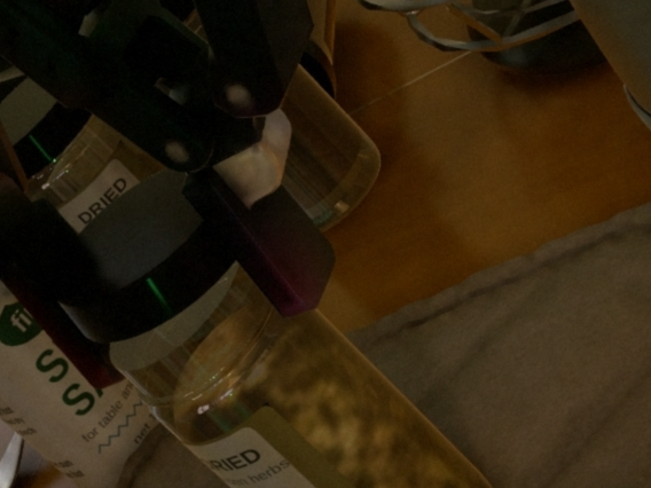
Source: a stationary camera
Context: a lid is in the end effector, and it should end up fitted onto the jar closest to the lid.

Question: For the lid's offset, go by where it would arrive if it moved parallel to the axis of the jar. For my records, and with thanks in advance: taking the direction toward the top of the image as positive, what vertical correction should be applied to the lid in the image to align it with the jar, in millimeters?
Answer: -4.1 mm
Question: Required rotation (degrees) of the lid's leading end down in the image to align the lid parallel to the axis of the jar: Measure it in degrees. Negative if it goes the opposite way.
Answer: -7
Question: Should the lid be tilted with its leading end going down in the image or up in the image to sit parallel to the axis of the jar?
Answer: Up
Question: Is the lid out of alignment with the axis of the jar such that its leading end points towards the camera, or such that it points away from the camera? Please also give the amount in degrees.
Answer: 1° away
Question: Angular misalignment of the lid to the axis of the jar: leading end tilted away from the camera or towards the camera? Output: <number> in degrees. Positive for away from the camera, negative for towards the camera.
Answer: 1
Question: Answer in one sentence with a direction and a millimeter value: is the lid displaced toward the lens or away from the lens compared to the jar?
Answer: It is displaced 1.9 mm away from the lens.
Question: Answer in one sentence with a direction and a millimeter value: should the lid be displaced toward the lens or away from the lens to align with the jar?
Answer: It should be displaced 1.9 mm toward the lens.
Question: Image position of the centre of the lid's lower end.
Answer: [167, 268]
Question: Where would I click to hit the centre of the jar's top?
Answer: [173, 302]
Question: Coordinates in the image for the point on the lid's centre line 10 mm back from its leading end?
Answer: [139, 232]
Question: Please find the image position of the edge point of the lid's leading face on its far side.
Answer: [137, 239]
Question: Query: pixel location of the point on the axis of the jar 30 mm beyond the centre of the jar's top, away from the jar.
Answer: [73, 206]
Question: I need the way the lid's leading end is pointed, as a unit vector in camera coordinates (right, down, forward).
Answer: [0.54, 0.73, 0.42]
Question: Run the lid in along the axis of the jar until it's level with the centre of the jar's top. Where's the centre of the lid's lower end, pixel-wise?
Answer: [184, 285]
